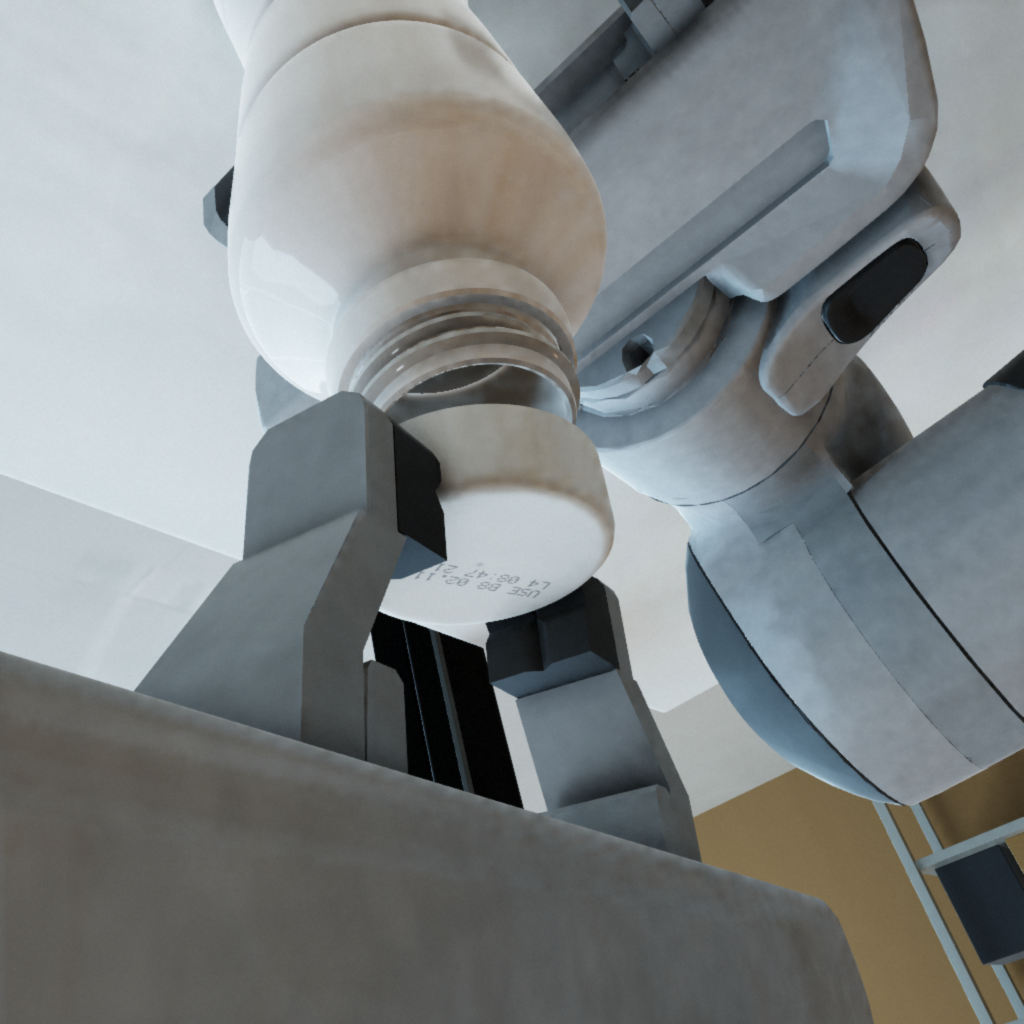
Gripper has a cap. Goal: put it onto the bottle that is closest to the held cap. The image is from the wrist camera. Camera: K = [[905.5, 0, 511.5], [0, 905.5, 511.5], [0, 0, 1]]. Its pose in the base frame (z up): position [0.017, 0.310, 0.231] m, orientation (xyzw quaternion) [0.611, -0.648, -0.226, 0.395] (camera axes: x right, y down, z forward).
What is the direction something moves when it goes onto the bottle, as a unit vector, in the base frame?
[0.00, 0.00, -1.00]
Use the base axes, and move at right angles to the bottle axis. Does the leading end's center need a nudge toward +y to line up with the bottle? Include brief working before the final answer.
Move to the right ≈ 2.4 mm, along [0.20, -0.98, 0.00]
Move away from the viewer ≈ -0.1 mm, along [-0.98, -0.20, 0.00]
y: 2.4 × -0.98 + -0.1 × -0.2 = -2.3 mm
Final answer: no
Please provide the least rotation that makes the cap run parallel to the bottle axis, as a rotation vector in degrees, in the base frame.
[4, 4, 0]
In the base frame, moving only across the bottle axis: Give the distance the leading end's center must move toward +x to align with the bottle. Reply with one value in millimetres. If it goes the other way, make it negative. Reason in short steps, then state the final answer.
Move to the right ≈ 2.4 mm, along [0.20, -0.98, 0.00]
Move away from the viewer ≈ -0.1 mm, along [-0.98, -0.20, 0.00]
x: 2.4 × 0.2 + -0.1 × -0.98 = 0.6 mm
Final answer: 0.6
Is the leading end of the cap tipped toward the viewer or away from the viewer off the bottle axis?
toward
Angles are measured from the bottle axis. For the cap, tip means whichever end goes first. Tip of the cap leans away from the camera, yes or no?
No
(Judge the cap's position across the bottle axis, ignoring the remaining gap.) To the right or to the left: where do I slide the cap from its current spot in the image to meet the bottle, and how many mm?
To the right, 2.4 mm
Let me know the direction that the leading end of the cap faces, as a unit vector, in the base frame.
[0.06, -0.07, -1.00]
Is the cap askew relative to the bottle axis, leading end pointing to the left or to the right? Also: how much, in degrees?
right, 5°
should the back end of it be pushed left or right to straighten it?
right
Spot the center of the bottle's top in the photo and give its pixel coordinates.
[473, 440]
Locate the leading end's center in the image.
[469, 489]
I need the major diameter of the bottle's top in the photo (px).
221 px
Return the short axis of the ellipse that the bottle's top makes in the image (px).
145 px
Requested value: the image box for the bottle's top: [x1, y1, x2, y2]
[362, 357, 578, 509]
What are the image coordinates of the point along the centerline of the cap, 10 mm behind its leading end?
[479, 547]
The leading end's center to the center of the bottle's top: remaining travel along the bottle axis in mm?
8.8 mm
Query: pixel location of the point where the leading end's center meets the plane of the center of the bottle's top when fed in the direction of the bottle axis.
[457, 444]
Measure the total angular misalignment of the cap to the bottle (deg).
6°
